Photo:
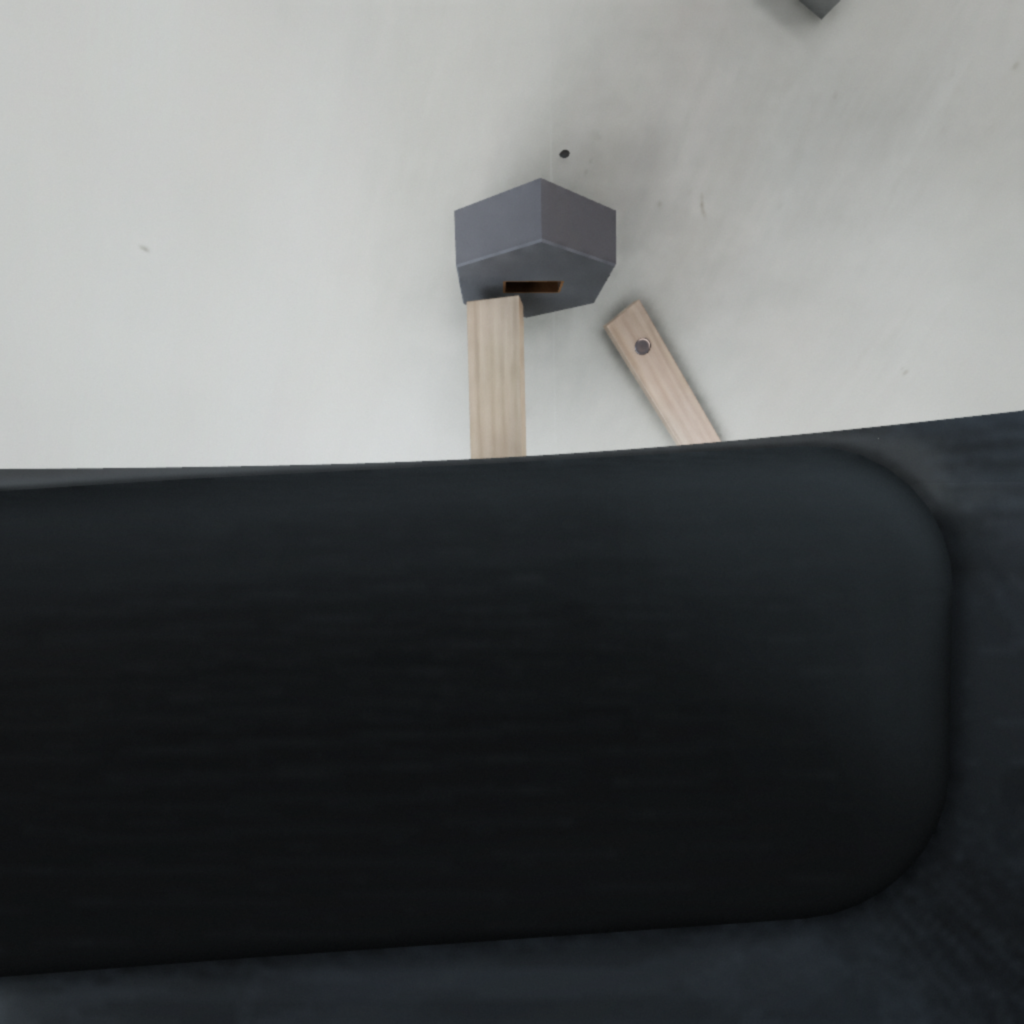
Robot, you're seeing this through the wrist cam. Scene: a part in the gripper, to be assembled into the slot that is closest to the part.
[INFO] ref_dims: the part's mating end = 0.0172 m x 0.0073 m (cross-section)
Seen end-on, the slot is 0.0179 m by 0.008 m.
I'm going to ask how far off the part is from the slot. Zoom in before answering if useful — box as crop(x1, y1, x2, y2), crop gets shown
crop(380, 240, 640, 500)
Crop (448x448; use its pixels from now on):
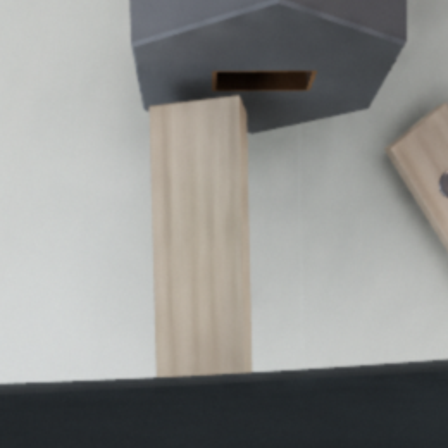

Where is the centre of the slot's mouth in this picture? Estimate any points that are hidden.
(262, 81)

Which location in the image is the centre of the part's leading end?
(198, 108)

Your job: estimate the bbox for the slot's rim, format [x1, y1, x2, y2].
[215, 71, 312, 90]

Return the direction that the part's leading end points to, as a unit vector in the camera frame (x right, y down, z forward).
[-0.03, -1.00, -0.03]

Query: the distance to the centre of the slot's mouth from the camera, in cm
15.8 cm

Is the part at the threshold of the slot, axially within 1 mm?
No

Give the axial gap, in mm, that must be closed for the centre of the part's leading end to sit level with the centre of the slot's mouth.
6.3 mm

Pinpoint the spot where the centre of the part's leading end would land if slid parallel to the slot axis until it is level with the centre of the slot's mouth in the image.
(197, 73)

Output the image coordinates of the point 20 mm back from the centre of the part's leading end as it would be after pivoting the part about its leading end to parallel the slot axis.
(201, 218)

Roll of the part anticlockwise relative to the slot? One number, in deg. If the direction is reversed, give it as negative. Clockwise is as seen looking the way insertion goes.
14

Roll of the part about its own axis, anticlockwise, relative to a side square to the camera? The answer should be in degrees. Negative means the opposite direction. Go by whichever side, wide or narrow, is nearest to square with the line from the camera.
13

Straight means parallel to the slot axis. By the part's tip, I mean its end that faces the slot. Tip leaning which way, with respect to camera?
Away from the camera.

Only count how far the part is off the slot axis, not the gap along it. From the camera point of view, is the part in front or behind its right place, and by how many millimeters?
In front, 4.3 mm

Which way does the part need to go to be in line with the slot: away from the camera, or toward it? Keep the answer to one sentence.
It needs to go away from the camera.
